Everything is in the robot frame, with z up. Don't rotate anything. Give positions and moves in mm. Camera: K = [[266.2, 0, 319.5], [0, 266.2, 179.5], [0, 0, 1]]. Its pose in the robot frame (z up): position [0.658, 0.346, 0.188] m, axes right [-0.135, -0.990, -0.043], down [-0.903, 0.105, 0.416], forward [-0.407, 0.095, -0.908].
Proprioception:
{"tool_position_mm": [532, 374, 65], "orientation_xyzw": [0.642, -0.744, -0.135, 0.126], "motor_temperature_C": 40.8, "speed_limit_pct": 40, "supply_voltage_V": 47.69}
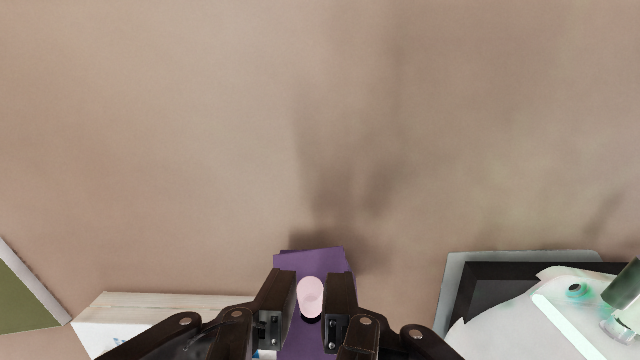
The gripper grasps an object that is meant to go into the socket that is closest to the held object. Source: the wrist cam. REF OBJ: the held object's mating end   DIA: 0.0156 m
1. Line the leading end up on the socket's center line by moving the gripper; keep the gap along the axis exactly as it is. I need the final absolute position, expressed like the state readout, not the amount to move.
[531, 374, 67]
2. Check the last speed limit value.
40%
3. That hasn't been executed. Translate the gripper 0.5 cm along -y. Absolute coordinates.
[532, 369, 65]
